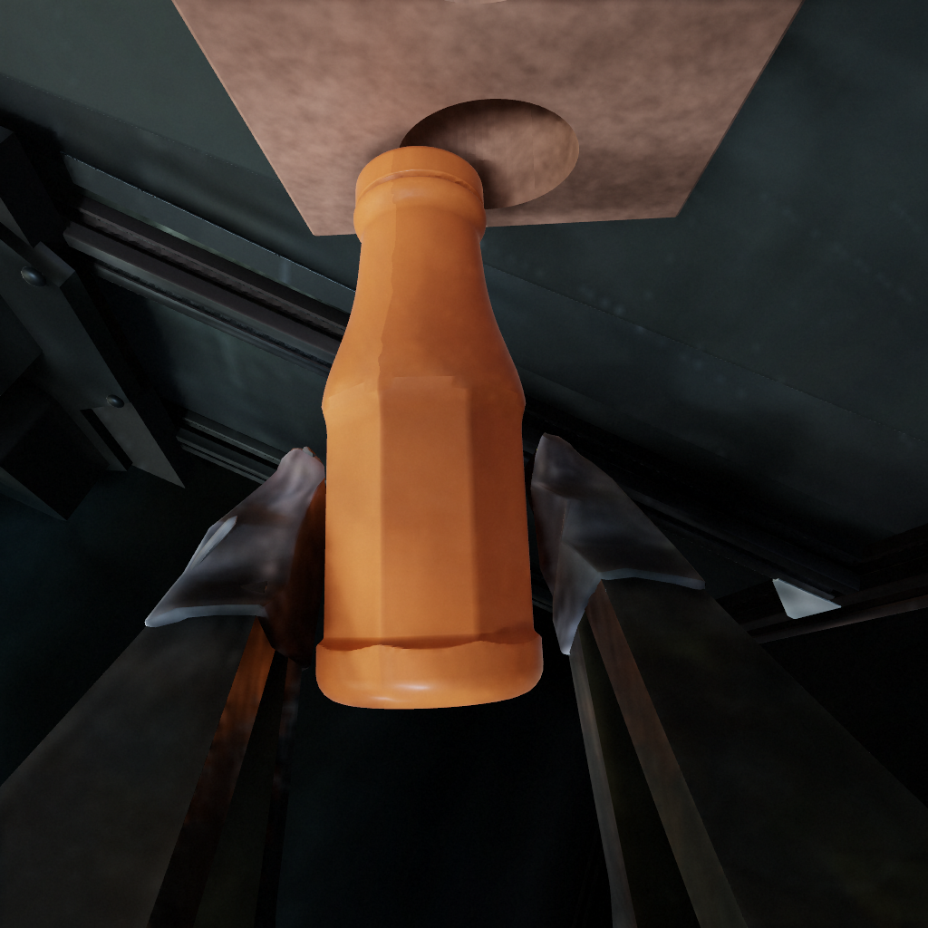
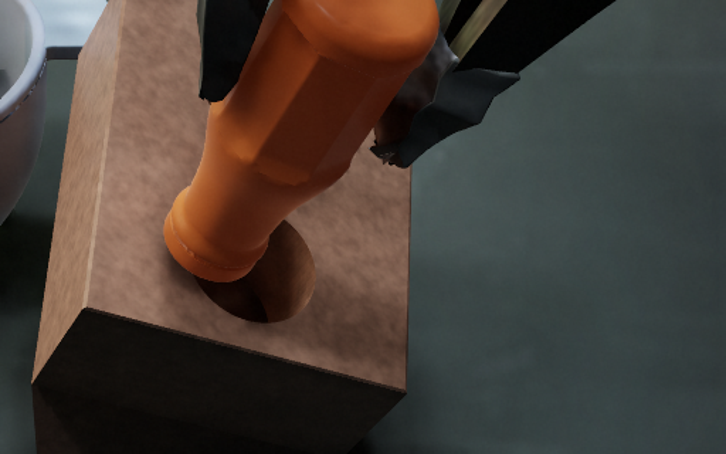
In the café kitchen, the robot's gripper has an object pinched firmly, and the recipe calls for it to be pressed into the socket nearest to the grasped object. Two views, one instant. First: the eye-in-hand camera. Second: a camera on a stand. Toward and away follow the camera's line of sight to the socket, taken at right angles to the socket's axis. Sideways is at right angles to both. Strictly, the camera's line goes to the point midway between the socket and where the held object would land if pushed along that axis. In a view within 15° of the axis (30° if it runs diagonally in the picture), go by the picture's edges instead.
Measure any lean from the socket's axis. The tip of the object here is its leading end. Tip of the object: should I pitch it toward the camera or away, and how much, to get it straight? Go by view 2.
Away, 7°

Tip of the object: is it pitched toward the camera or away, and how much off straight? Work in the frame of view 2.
Toward, 7°

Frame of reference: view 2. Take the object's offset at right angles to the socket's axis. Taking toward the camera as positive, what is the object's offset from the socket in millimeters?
5.7 mm

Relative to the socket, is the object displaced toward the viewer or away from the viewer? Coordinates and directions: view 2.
Toward the viewer

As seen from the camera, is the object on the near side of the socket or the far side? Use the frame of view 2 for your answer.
near

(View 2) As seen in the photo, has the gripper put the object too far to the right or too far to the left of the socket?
It has put it too far to the left.

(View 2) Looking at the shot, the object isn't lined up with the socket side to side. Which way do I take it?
Right
